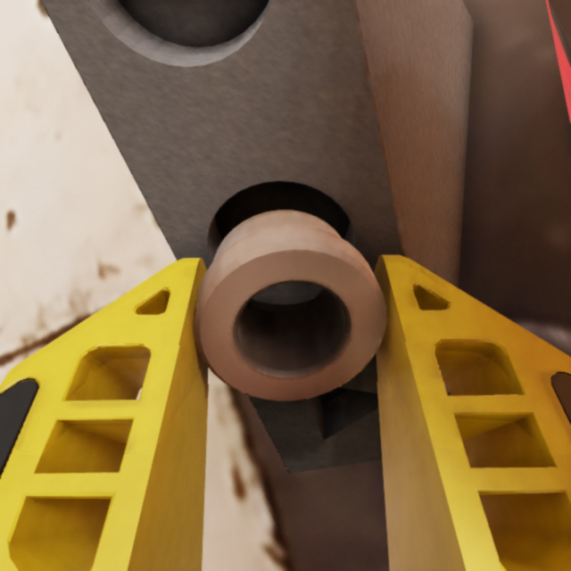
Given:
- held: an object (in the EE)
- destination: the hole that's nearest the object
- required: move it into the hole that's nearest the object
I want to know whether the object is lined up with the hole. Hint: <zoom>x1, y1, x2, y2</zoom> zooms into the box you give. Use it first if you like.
<zoom>120, 150, 380, 410</zoom>
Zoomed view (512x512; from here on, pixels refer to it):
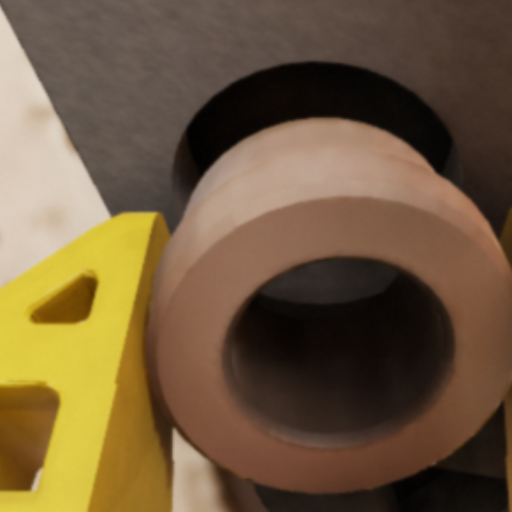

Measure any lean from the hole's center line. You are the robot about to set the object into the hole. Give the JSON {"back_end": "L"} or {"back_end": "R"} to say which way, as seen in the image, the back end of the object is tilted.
{"back_end": "R"}

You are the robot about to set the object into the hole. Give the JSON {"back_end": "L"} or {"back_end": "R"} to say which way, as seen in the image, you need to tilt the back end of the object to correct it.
{"back_end": "L"}

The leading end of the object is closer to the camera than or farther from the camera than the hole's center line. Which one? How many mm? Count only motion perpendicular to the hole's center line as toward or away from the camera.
1.8 mm farther

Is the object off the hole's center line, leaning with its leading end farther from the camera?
Yes
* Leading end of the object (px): [317, 240]
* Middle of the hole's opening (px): [317, 193]
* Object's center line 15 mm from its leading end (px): [331, 315]
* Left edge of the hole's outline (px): [171, 187]
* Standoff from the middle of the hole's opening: 6.5 mm
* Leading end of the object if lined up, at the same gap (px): [315, 227]
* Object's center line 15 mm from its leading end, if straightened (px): [314, 332]
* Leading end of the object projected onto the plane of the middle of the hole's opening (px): [319, 206]
